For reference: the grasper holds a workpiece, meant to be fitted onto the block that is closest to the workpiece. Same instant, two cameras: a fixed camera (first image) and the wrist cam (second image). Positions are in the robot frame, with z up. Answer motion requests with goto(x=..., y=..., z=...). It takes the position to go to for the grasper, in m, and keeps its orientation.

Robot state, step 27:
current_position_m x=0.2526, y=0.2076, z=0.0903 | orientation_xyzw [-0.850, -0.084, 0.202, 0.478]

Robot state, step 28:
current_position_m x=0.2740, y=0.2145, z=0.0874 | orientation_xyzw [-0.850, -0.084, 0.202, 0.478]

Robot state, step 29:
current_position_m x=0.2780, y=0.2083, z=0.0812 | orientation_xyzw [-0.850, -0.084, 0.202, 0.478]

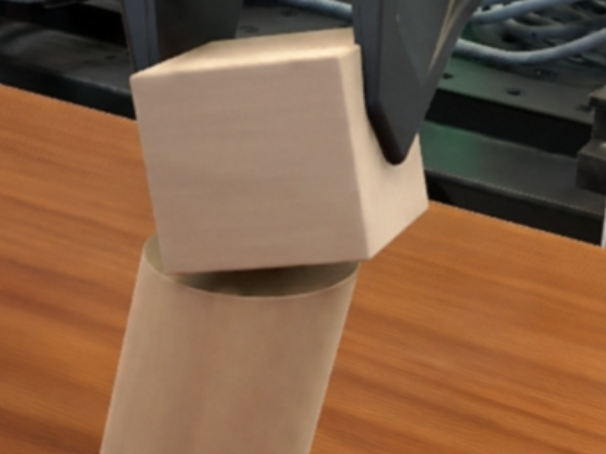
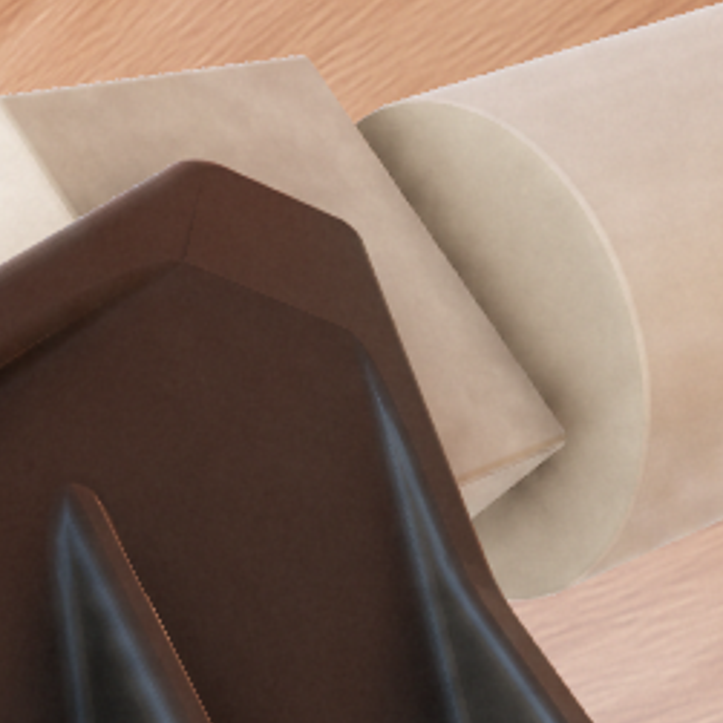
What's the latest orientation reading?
[-0.850, -0.084, 0.202, 0.478]
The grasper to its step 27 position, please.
goto(x=0.2526, y=0.2076, z=0.0903)
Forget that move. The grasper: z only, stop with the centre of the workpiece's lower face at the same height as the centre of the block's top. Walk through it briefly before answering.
Now at x=0.2780, y=0.2083, z=0.0812
Move by x=0.0000, y=0.0000, z=-0.0051
x: 0.2780 + 0.0000 = 0.2780
y: 0.2083 + 0.0000 = 0.2083
z: 0.0812 - 0.0051 = 0.0761
Final answer: goto(x=0.2780, y=0.2083, z=0.0761)
